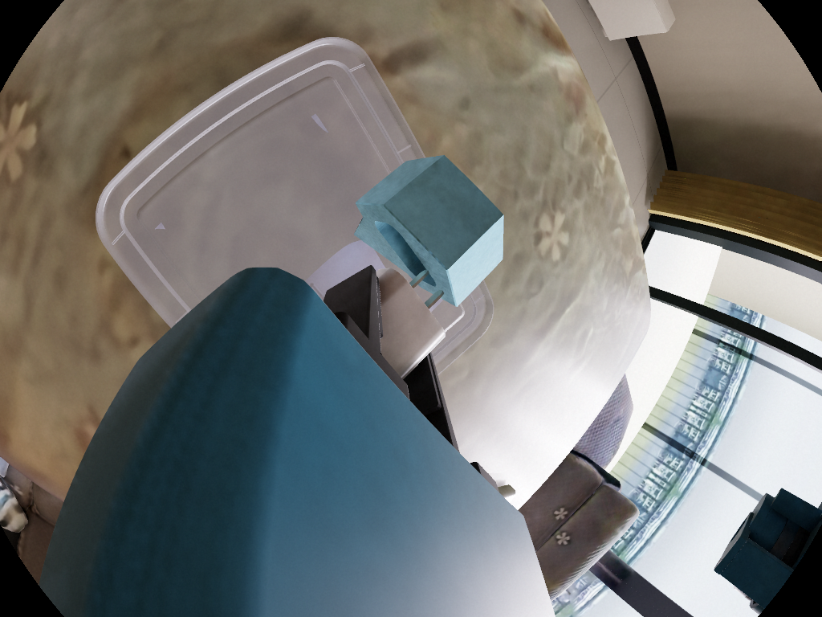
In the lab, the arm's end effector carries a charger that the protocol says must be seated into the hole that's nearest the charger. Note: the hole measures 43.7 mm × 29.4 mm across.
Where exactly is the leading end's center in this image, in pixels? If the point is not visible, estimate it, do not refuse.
[435, 280]

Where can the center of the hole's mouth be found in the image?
[405, 254]

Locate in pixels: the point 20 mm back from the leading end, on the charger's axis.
[405, 308]

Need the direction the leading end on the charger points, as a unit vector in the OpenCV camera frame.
[0.70, -0.67, 0.26]

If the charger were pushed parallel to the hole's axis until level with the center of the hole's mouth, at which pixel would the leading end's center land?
[436, 278]

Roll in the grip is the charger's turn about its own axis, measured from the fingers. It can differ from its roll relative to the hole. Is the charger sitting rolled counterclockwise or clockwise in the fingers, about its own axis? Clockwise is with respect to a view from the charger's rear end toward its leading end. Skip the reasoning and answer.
Counterclockwise

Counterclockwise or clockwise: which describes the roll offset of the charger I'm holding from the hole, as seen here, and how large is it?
Counterclockwise, 12°.

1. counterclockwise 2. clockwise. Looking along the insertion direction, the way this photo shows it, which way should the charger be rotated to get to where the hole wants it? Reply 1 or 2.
2

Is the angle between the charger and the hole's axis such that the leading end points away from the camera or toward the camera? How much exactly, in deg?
8 deg away

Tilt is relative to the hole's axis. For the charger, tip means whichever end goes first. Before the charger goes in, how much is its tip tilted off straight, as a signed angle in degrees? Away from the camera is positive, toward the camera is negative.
+8°

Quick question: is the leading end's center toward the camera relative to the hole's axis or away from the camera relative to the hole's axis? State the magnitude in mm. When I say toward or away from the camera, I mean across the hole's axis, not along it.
11.5 mm toward

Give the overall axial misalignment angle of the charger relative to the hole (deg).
8
